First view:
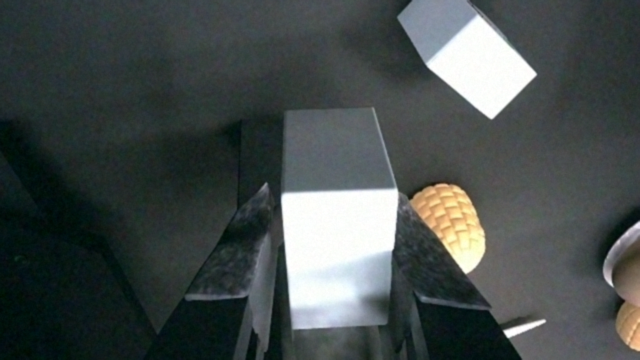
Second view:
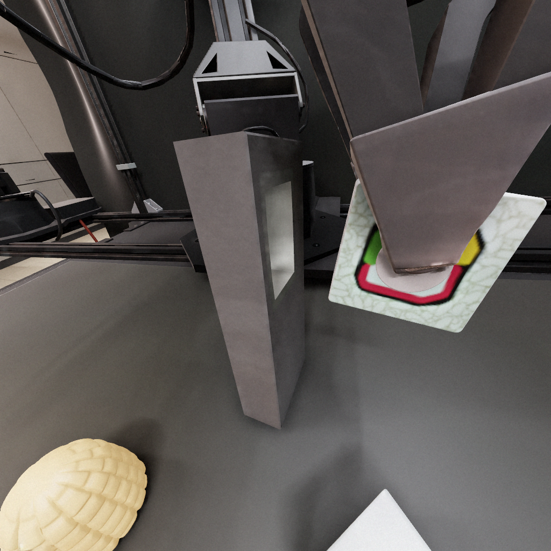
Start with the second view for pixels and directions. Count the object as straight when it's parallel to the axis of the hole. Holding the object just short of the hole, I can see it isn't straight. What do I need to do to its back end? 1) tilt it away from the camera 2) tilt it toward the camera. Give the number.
2

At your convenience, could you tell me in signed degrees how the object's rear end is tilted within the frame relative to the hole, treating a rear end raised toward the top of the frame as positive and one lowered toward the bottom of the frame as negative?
-7°

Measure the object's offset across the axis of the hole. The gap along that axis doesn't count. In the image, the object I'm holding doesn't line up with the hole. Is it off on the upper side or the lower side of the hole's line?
upper

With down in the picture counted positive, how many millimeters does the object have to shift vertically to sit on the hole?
1.8 mm

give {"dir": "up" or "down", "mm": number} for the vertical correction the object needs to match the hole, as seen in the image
{"dir": "down", "mm": 1.8}
